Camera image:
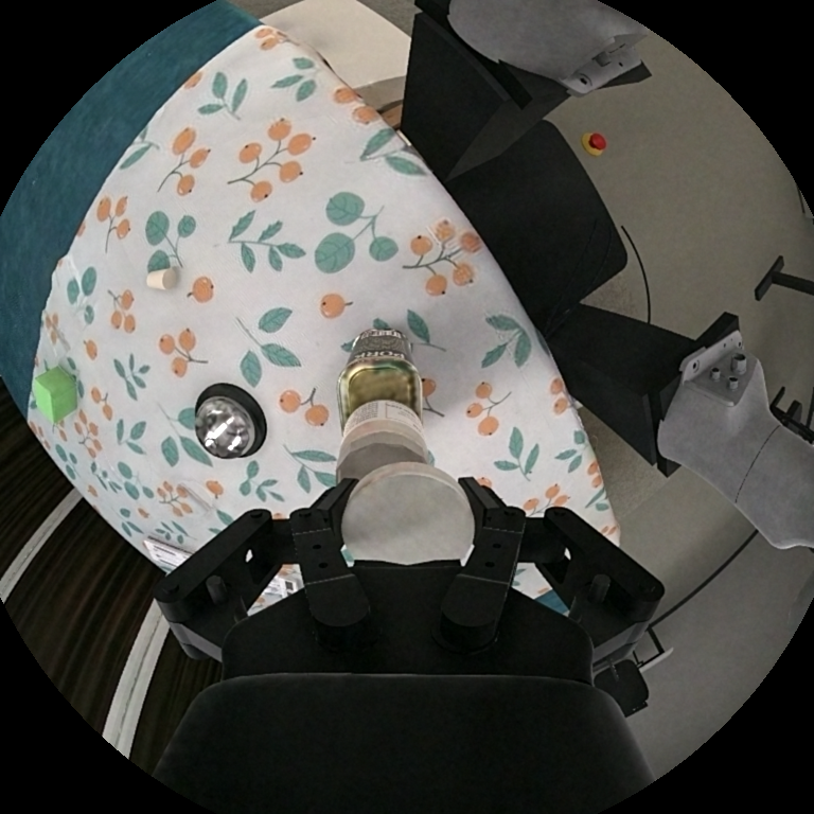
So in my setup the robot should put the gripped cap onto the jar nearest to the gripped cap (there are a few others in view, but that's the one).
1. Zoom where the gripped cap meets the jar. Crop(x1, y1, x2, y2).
crop(290, 350, 520, 580)
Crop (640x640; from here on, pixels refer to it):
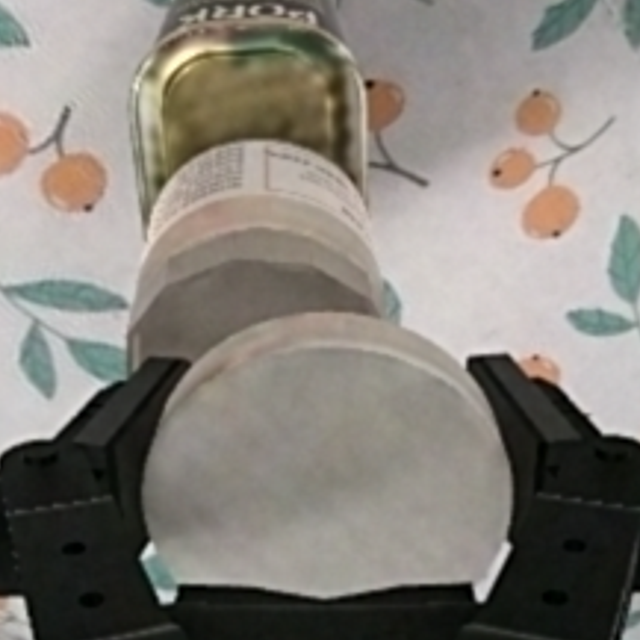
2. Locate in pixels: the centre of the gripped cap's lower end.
(327, 472)
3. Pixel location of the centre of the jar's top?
(260, 375)
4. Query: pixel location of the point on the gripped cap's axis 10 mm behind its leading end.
(327, 506)
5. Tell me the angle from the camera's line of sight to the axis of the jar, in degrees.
39 deg
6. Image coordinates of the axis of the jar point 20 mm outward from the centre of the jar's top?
(260, 455)
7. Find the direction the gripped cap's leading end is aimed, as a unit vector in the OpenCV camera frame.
[0.01, -0.17, 0.99]
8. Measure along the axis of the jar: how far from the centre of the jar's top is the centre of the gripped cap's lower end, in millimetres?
21.7 mm
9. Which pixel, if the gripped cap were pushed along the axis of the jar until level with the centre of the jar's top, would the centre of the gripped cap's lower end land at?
(319, 385)
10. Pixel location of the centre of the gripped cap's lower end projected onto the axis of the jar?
(261, 462)
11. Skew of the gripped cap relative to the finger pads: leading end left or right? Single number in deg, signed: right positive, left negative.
0
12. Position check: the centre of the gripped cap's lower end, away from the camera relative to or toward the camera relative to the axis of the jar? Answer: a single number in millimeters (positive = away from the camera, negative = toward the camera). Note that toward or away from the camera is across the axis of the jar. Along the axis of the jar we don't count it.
3.0
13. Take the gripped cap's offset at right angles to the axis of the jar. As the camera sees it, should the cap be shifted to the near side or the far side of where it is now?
the near side
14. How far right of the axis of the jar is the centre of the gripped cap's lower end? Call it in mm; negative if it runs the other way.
10.4
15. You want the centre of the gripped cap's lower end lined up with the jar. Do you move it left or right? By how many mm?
left, 10.4 mm
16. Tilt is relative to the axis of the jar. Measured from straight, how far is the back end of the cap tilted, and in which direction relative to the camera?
15°, toward the camera
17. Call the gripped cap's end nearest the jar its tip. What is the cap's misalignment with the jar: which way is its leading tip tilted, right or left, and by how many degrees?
Right, 4 degrees
